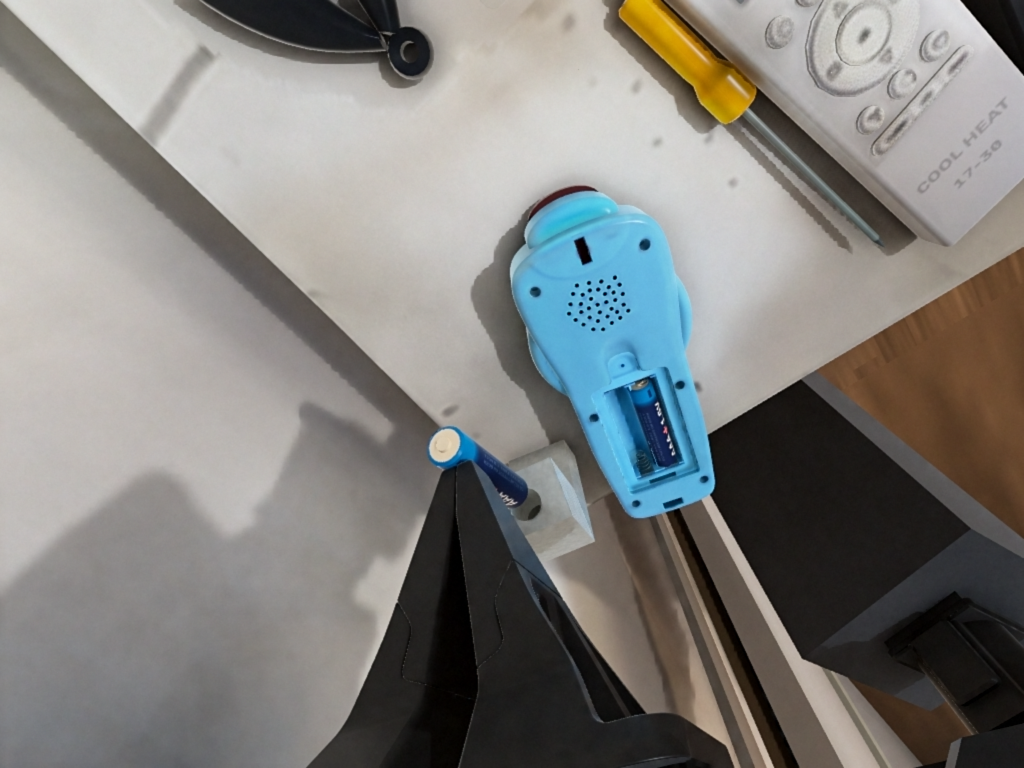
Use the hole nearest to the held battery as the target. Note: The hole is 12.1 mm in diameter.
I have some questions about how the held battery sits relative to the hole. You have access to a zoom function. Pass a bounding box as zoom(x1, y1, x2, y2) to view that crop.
zoom(430, 460, 560, 590)
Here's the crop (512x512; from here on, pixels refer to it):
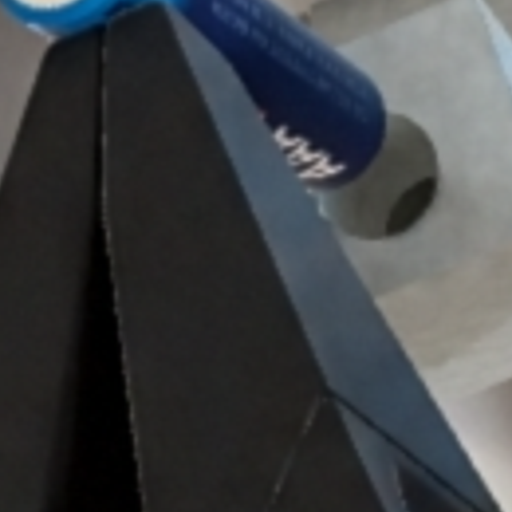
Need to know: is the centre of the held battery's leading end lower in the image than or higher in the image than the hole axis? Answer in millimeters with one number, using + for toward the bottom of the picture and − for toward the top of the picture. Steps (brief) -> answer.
Leading end at (327, 127), hole at (376, 174)
Gap along the axis ≈ 23.1 mm
Pushed straight in, it lands at (405, 198)
Its miss has a component of 26.1 px toward the bottom of the picture
Scale that way ≈ 10.68 px/mm
Offset = 26.1 / 10.68 = 2.4 mm
Answer: 2.4
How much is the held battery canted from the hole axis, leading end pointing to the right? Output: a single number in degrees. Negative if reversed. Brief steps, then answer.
Leading end at (327, 127)
10 mm back along its center line: (279, 94)
If it were straight, that would be at (288, 91)
The difference has a component of 9.0 px to the left
At about 12.05 px/mm, that's 9.0 / 12.05 = 0.7 mm
Its rear end leans asin(0.7 / 10) = 4° that way, so its leading end points to the right
Answer: 4
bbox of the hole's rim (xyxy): [315, 111, 439, 240]
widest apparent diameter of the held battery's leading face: 133 px
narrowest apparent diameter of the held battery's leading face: 117 px
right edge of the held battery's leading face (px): (389, 120)
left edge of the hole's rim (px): (315, 180)
